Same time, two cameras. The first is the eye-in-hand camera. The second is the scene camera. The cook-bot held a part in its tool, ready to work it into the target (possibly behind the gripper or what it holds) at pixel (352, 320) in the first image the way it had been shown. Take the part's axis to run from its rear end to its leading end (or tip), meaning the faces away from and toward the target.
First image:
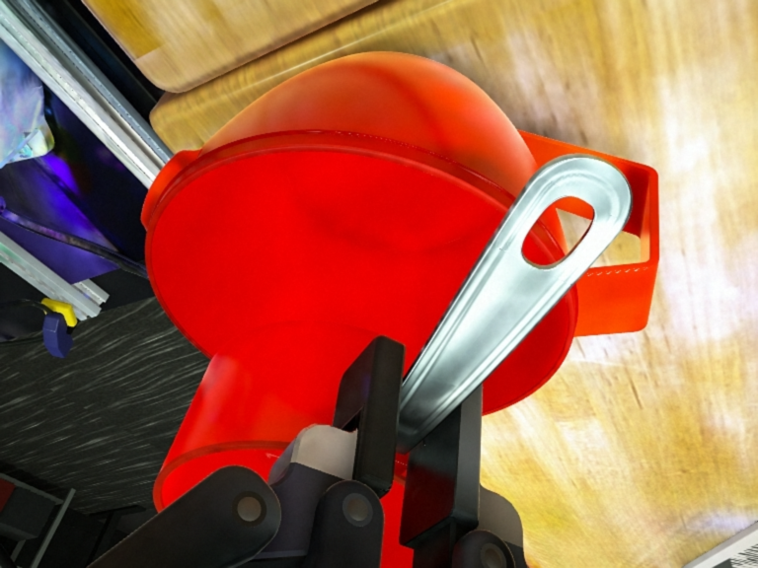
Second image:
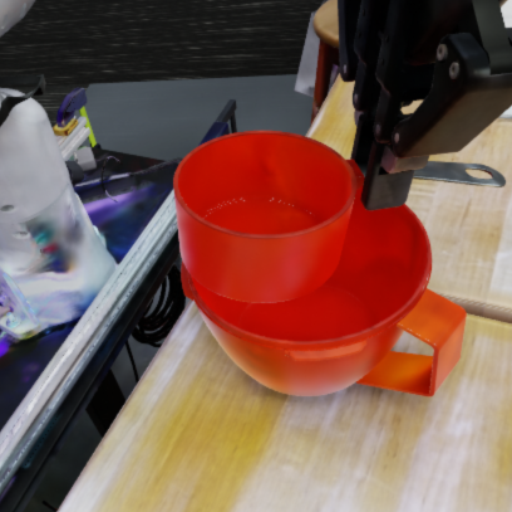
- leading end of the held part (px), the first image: (332, 404)
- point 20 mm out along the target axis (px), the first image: (339, 372)
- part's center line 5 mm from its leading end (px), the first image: (329, 417)
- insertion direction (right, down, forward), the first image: [0.18, -0.75, 0.64]
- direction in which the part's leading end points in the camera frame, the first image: [0.12, -0.67, 0.73]
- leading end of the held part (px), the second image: (259, 247)
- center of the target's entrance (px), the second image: (303, 248)
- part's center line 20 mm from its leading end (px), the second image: (261, 218)
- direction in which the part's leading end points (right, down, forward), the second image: [0.05, 0.66, 0.75]
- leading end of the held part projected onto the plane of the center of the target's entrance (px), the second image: (261, 268)
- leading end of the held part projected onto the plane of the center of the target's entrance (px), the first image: (342, 364)
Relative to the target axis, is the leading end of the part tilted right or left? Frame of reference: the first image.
left
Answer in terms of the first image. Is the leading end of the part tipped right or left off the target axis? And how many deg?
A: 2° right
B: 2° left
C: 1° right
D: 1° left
B
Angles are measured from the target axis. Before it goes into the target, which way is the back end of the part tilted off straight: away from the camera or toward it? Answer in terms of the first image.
The back end is tilted 7° toward the camera.
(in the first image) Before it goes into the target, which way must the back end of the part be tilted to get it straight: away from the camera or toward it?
The back end must be tilted 7° away from the camera.
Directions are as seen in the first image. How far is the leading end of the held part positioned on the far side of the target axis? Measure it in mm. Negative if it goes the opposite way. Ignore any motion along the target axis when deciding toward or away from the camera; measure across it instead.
+27.8
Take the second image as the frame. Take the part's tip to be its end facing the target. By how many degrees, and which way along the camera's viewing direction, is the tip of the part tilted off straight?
2° toward the camera
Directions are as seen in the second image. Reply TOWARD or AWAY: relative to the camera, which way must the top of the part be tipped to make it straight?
TOWARD
